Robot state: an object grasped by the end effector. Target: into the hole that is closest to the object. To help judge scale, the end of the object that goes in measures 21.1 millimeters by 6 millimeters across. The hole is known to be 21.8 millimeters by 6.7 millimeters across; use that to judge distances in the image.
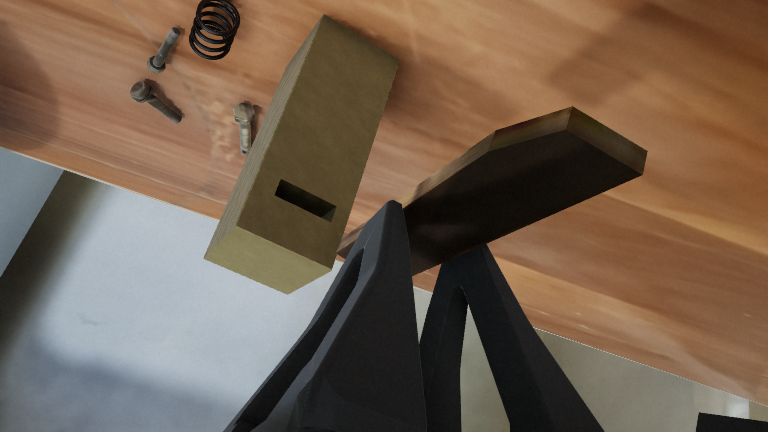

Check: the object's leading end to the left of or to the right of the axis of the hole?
Right
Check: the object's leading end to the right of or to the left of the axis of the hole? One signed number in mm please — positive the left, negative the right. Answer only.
-14.0
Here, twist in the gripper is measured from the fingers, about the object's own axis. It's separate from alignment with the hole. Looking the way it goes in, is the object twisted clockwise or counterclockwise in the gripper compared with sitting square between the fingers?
It's twisted clockwise in the gripper.
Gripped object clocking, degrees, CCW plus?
-7°
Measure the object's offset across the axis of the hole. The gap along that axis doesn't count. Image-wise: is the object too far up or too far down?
Too far down
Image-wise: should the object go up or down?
Up
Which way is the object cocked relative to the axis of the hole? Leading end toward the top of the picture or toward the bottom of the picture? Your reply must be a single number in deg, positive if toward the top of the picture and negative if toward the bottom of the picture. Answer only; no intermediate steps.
-1
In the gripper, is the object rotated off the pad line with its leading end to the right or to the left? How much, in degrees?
0°
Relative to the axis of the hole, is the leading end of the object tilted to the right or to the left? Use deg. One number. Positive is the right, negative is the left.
1
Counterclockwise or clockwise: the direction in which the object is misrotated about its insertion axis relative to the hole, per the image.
clockwise
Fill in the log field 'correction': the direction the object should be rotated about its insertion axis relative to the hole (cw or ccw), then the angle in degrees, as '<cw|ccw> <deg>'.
ccw 7
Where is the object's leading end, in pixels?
(365,262)
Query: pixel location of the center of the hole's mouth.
(306,200)
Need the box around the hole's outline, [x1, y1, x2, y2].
[274, 178, 336, 222]
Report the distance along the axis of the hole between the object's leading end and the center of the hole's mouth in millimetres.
17.7 mm
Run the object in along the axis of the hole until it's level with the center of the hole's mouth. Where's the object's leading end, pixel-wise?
(341,274)
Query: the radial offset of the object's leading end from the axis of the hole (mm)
28.0
